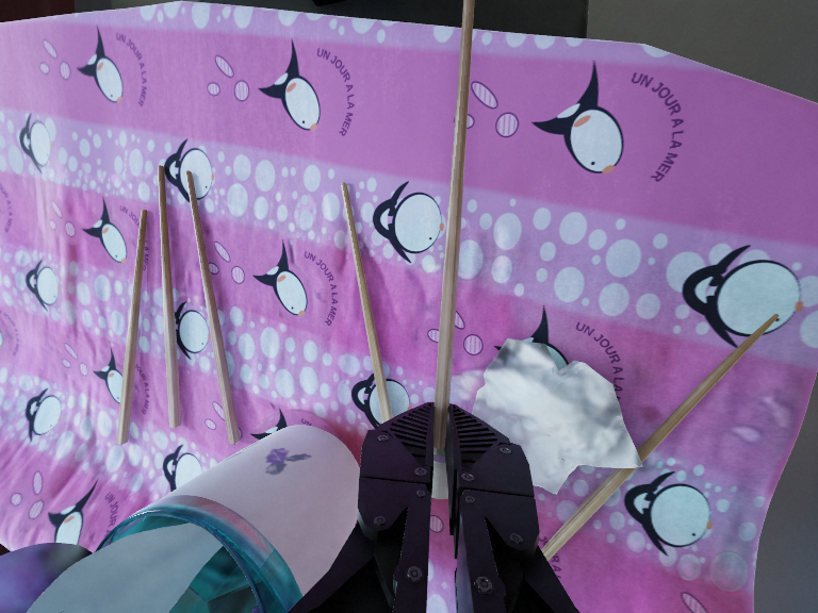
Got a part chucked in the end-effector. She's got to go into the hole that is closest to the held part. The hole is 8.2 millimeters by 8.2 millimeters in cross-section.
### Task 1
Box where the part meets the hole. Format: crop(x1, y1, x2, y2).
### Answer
crop(350, 380, 460, 490)
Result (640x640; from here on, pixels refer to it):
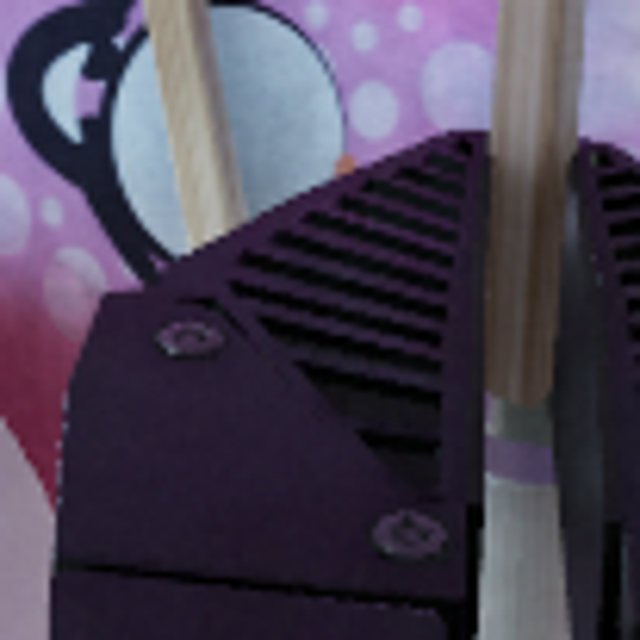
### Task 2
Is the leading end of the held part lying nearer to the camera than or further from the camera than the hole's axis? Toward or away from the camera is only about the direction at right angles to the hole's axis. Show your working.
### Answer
Leading end at (516, 399), hole at (531, 418)
Gap along the axis ≈ 2.9 mm
Pushed straight in, it lands at (515, 426)
Its miss has a component of 10.6 px nearer to the camera
Scale that way ≈ 6.15 px/mm
Offset = 10.6 / 6.15 = 1.7 mm
Final answer: nearer
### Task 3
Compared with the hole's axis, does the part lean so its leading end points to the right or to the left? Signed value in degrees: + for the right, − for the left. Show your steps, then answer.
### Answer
Leading end at (516, 399)
30 mm back along its center line: (535, 113)
If it were straight, that would be at (531, 110)
The difference has a component of 5.0 px to the right
At about 10.5 px/mm, that's 5.0 / 10.5 = 0.5 mm
Its tail end leans asin(0.5 / 30) = 1° that way, so its leading end points to the left
Final answer: -1
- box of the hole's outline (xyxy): [483, 387, 577, 450]
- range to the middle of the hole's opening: 19.4 cm
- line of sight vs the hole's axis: 57°
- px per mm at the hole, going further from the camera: 6.1
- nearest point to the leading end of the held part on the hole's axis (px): (532, 390)
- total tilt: 1°
